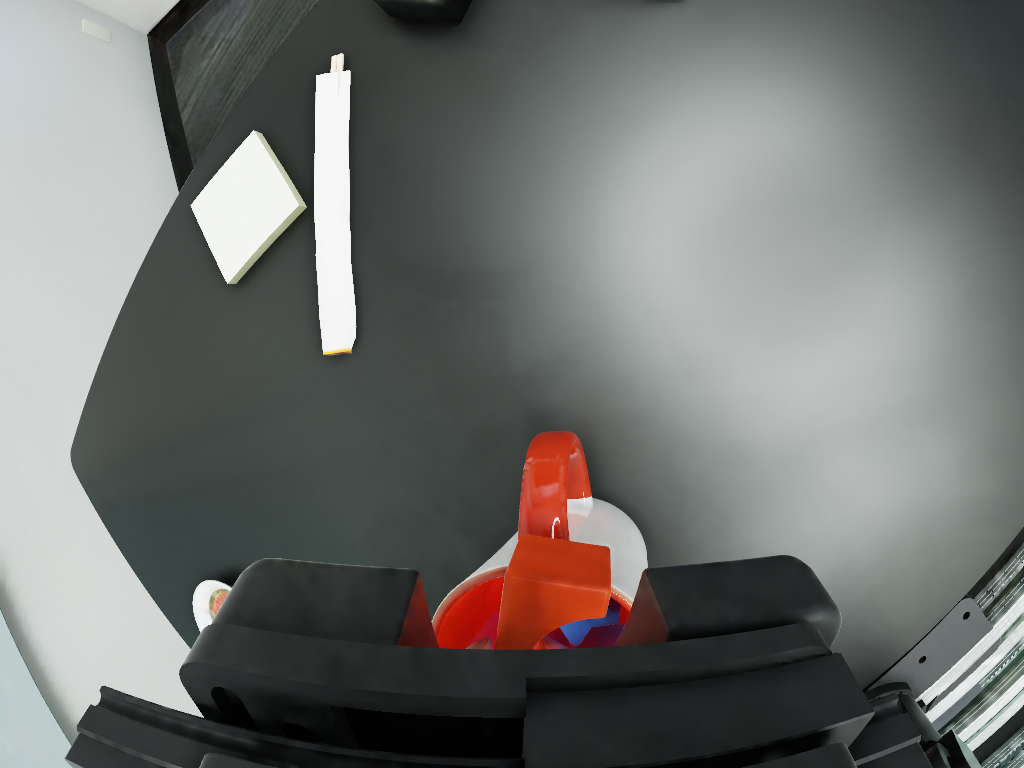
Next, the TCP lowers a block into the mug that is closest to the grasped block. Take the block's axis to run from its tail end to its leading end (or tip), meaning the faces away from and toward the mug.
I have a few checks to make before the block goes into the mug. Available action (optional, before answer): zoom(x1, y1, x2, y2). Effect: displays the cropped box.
zoom(320, 268, 820, 768)
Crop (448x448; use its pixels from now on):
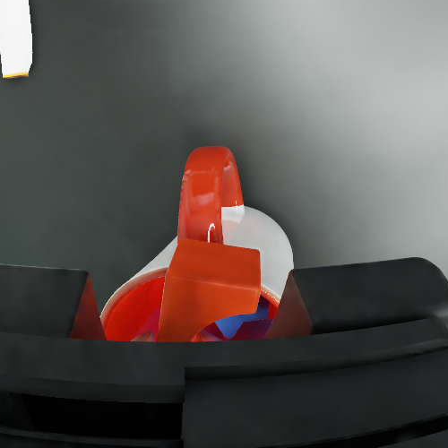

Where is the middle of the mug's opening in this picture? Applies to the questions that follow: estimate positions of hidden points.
(198, 362)

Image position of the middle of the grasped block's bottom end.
(208, 312)

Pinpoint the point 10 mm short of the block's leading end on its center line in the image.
(205, 326)

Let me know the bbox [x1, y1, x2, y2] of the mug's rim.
[103, 274, 302, 431]

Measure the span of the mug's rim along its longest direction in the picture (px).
201

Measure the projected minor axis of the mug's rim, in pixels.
155

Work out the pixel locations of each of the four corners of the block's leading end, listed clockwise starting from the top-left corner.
(180, 236), (260, 248), (232, 375), (161, 363)

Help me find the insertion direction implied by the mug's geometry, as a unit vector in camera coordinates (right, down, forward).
[0.25, -0.08, 0.96]

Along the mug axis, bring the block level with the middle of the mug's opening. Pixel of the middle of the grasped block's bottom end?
(209, 309)

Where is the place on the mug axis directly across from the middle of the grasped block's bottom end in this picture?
(197, 365)

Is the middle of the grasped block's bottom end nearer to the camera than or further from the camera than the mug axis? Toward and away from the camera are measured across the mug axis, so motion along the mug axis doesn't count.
Nearer

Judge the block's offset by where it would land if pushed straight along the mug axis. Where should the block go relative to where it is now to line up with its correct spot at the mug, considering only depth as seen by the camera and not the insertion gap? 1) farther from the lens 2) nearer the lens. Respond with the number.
1

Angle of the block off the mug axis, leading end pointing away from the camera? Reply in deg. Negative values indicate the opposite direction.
0

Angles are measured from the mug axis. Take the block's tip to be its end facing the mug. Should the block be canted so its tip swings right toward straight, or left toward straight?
Right

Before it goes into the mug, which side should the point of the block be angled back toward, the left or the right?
It should be angled back toward the right.
